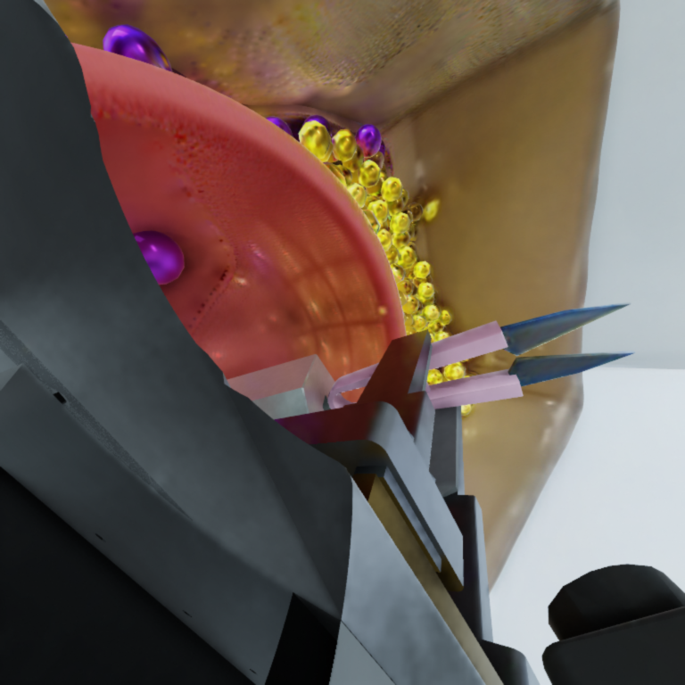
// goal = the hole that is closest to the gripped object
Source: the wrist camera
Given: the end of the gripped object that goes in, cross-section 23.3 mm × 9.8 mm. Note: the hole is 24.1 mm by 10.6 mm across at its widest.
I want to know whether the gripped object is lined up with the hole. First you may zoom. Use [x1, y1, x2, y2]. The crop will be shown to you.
[250, 270, 550, 570]
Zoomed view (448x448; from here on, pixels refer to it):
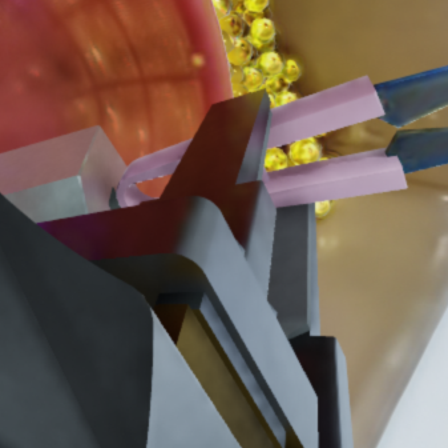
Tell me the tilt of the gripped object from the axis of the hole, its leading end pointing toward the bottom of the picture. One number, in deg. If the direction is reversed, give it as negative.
-1
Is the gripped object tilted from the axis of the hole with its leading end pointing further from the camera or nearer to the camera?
Further
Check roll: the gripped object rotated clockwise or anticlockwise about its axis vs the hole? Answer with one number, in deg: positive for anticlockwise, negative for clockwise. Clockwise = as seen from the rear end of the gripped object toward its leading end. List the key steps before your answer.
Across its leading end, its midline runs from [116, 184] to [131, 208]
Matched to the hole, that would run from [116, 184] to [130, 208]
So it's rolled about 1° anticlockwise
Final answer: 1
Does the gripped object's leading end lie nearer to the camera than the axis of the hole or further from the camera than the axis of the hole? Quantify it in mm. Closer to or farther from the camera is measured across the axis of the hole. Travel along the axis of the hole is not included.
2.1 mm nearer
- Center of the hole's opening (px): [123, 224]
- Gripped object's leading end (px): [124, 196]
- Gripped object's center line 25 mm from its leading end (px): [193, 179]
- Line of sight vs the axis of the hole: 74 degrees
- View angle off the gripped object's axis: 58 degrees
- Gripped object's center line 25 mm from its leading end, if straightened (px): [198, 177]
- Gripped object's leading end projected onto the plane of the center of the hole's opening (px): [115, 198]
